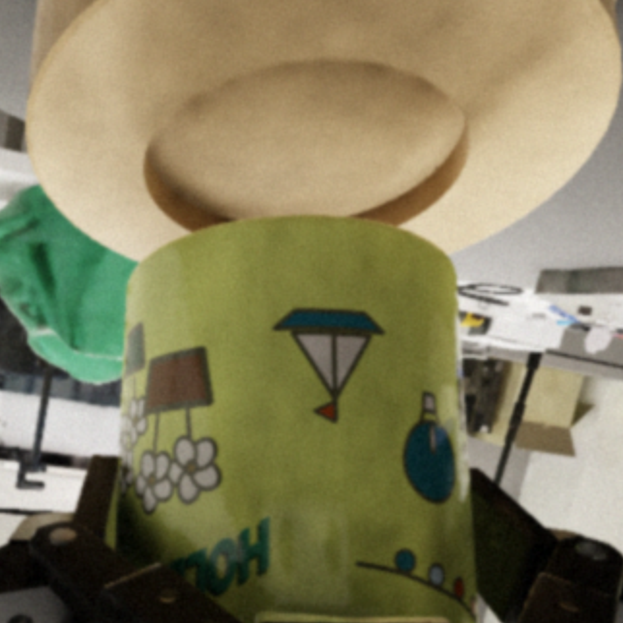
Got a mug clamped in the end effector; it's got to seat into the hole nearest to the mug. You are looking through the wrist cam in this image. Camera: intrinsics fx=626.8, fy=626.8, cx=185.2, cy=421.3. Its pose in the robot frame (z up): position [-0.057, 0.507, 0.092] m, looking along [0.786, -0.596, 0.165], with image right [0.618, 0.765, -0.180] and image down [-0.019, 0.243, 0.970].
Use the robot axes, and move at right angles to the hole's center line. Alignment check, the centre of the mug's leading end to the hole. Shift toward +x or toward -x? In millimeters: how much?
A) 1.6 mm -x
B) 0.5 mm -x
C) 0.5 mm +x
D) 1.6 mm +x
D
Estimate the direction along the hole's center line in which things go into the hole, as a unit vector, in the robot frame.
[0.19, -0.34, -0.92]
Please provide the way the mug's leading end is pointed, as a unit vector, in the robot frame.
[0.18, -0.33, -0.93]
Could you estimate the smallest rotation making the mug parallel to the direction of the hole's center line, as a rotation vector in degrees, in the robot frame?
[0, -1, 0]
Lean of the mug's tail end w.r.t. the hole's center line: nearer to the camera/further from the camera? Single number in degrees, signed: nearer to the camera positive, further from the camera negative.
-1
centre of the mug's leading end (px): (284, 291)
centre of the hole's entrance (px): (299, 178)
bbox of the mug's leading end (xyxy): [128, 211, 454, 340]
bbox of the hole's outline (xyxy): [144, 58, 469, 251]
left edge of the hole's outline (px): (147, 189)
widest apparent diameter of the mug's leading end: 326 px
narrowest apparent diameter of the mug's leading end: 129 px
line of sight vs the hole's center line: 57°
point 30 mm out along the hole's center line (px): (300, 279)
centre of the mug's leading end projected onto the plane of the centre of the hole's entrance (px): (284, 180)
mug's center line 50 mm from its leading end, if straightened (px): (286, 477)
